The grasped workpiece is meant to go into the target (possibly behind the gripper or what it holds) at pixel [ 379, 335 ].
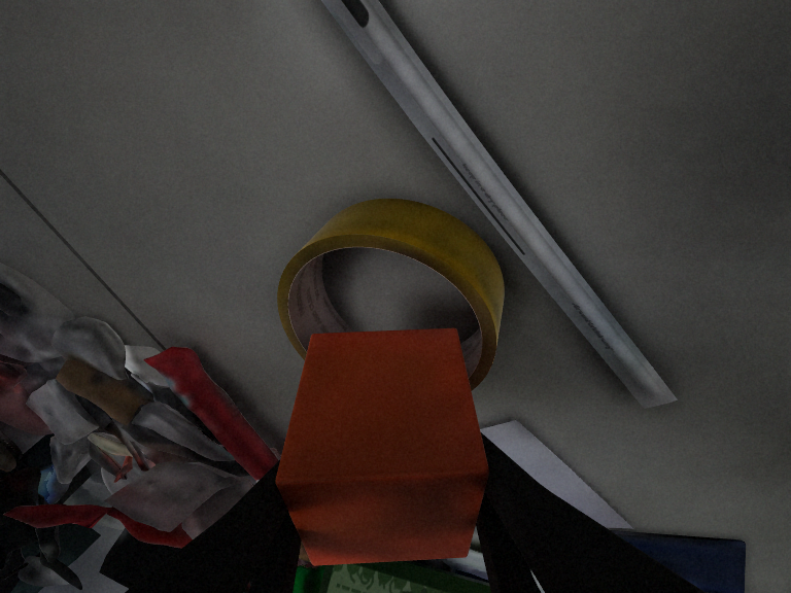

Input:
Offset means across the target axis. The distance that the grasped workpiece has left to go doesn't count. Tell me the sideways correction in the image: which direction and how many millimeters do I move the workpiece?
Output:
Left, 9.2 mm

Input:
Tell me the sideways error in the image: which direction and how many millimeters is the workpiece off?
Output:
Right, 9.2 mm

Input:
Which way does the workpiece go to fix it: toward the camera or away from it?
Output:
Toward the camera, 7.8 mm.

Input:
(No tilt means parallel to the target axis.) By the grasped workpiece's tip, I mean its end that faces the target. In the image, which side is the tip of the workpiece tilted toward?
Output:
Left

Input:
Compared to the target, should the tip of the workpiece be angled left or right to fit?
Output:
Right.

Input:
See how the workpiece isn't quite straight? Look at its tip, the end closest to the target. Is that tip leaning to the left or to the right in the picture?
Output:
Left

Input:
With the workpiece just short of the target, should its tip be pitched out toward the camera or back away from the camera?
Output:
Out toward the camera
